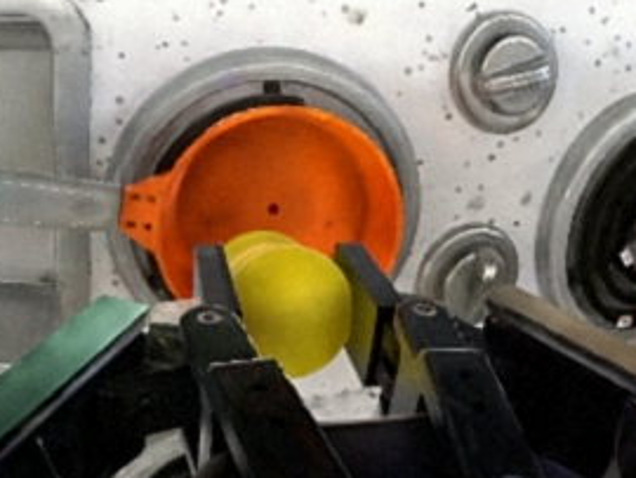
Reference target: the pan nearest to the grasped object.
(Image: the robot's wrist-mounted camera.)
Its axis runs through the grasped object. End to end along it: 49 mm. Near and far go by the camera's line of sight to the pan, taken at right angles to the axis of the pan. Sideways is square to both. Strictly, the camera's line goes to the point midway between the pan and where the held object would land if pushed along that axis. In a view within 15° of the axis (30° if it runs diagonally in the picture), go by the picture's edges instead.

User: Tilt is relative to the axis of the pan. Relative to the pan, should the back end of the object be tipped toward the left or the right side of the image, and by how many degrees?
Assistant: Toward the left side, 7.6 degrees

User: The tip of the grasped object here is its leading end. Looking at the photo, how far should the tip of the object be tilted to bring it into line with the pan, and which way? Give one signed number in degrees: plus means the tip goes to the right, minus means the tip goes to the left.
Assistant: 7.6°

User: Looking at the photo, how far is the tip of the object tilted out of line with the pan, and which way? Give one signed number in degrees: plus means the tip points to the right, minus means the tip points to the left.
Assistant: -7.6°

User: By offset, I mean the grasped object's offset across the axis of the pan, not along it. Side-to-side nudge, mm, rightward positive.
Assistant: 12.6 mm

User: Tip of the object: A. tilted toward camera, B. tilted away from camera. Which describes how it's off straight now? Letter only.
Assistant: B

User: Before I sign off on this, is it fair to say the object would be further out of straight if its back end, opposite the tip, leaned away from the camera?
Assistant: No

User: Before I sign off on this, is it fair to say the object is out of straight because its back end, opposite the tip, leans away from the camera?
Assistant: No
